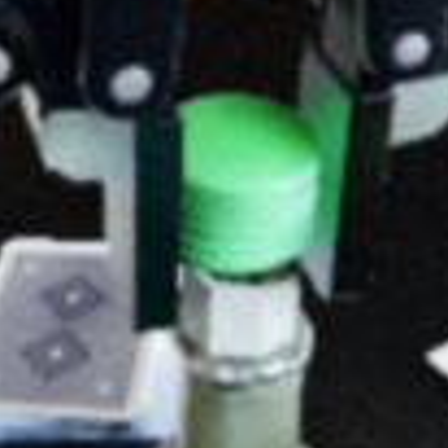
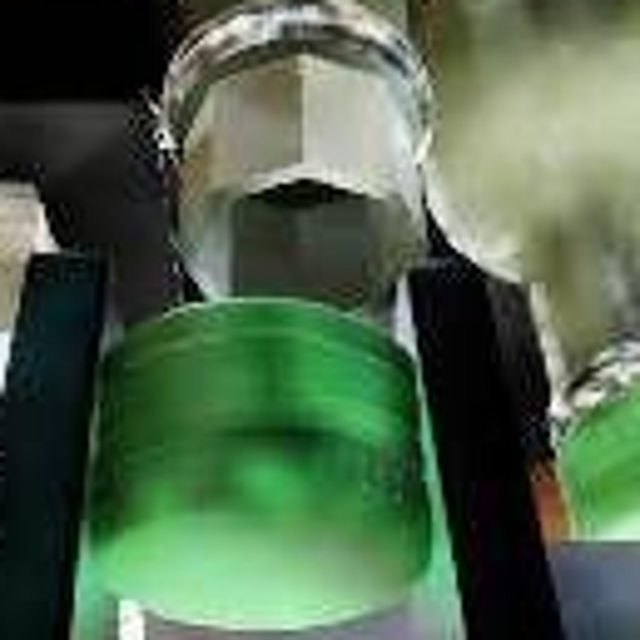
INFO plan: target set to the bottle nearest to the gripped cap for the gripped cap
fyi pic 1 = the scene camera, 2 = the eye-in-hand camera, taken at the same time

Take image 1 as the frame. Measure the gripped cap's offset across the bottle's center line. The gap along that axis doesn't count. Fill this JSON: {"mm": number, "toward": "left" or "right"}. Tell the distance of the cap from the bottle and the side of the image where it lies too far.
{"mm": 2.4, "toward": "left"}
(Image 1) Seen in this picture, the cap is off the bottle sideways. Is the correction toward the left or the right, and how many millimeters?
Toward the right, 2.4 mm
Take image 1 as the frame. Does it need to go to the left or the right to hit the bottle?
right
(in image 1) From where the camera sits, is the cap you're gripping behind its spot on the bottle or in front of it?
In front
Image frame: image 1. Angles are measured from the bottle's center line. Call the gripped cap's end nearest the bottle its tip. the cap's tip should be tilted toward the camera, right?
yes
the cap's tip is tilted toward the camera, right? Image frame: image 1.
no
